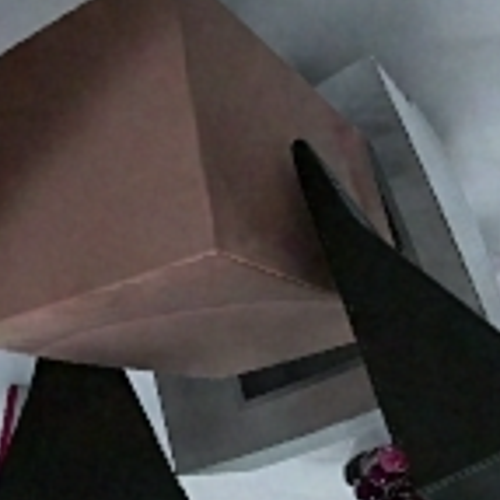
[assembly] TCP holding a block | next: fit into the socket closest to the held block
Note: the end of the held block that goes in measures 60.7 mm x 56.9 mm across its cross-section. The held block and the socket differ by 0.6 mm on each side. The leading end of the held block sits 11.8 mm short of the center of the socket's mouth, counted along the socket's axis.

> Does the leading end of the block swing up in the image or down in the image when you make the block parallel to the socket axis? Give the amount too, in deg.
down, 1°
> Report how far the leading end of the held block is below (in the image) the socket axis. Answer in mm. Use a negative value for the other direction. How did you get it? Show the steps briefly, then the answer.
Leading end at [292, 259], socket at [306, 277]
Gap along the axis ≈ 11.8 mm
Pushed straight in, it lands at [309, 267]
Its miss has a component of 9.8 px up in the image
Scale that way ≈ 3.32 px/mm
Offset = 9.8 / 3.32 = 3.0 mm
So: -3.0
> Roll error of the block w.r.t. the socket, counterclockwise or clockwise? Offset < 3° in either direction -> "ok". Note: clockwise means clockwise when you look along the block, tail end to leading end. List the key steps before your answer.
Across its leading end, its midline runs from [273, 171] to [312, 354]
Matched to the socket, that would run from [264, 175] to [322, 351]
So it's rolled about 6° clockwise
So: clockwise
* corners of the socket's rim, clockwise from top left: [201, 235], [364, 150], [433, 324], [244, 401]
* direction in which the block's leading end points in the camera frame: [0.51, 0.37, 0.77]
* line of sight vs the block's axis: 28°
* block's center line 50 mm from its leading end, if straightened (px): [194, 211]
